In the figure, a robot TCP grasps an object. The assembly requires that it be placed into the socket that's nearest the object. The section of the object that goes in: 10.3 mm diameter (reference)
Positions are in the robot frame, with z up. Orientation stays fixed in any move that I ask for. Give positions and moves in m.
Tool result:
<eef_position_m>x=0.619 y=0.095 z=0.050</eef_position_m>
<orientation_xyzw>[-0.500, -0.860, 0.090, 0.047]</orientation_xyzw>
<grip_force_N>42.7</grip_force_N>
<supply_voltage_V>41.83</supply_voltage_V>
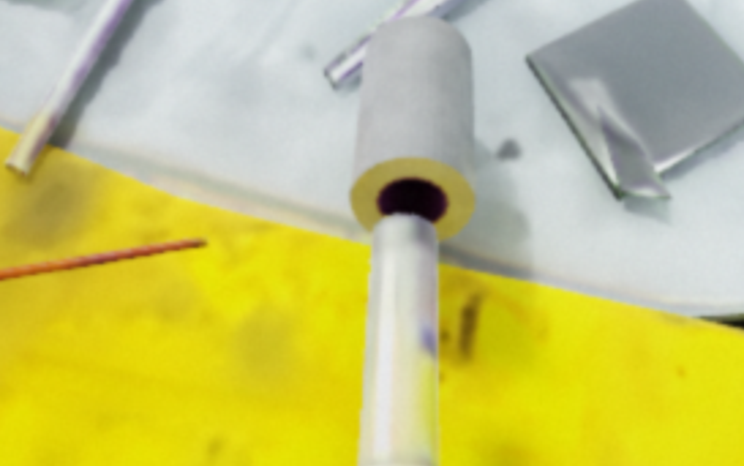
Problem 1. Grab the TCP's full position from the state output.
x=0.619 y=0.095 z=0.050

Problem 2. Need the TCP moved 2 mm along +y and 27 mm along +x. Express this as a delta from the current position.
x=0.027 y=0.002 z=0.000

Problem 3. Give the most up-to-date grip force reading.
42.7 N
